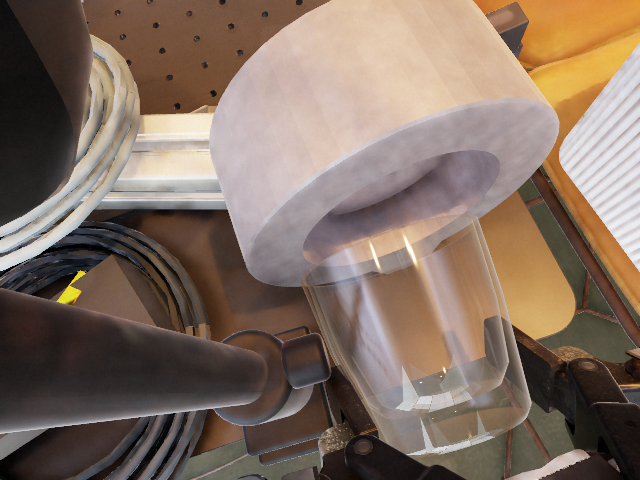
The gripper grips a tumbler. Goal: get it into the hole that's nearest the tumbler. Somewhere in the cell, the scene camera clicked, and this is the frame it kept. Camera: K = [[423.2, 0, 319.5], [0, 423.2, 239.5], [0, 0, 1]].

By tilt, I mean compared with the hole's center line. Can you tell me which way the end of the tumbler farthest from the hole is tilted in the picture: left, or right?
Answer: Left
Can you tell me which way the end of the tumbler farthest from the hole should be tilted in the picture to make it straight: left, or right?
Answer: Right
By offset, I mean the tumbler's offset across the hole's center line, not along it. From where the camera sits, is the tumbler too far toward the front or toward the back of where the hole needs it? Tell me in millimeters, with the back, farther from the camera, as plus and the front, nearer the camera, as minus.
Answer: +20.5 mm
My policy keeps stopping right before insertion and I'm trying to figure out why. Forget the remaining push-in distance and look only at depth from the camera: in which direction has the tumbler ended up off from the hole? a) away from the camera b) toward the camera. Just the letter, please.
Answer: a
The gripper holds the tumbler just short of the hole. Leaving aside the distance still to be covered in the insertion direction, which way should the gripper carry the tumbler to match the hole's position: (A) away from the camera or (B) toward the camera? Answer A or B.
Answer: B
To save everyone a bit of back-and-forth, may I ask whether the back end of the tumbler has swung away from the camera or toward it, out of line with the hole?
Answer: Away
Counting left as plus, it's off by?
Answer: 10.7 mm
